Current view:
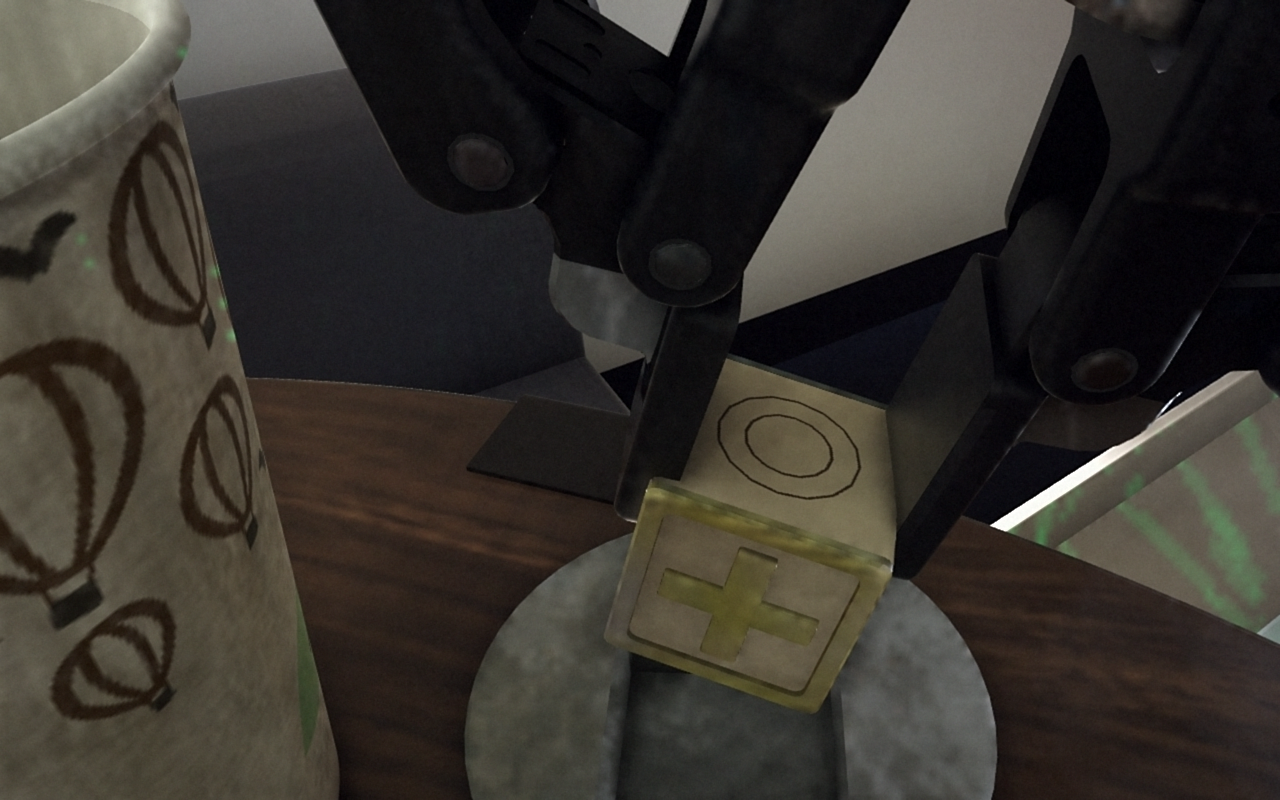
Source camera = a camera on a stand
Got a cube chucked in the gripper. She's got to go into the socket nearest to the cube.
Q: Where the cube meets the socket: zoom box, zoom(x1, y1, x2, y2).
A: zoom(480, 190, 1090, 800)
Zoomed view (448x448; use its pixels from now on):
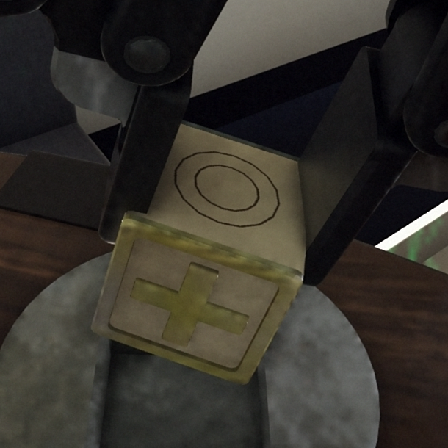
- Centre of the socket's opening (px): [179, 373]
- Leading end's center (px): [182, 297]
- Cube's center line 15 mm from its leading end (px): [204, 244]
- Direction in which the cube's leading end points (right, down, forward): [-0.20, 0.76, 0.62]
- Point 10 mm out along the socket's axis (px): [178, 339]

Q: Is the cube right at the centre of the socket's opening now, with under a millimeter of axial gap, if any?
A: No
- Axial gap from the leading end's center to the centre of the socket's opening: 10 mm
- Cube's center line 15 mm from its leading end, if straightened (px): [181, 241]
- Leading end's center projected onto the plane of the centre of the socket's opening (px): [183, 329]

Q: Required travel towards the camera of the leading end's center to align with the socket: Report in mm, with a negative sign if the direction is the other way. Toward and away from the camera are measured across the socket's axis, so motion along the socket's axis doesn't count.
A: 11

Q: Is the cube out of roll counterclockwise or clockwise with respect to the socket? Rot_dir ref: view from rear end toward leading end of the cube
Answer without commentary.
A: Clockwise

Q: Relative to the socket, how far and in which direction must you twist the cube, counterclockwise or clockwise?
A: Twist it 9° counterclockwise.

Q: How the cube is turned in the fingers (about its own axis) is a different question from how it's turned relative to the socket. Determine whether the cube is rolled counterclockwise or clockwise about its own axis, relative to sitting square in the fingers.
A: Clockwise

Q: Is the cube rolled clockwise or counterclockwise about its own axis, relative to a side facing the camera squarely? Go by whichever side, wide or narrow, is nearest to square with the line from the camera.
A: Counterclockwise

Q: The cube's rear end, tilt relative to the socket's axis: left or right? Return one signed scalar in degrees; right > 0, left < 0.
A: 16
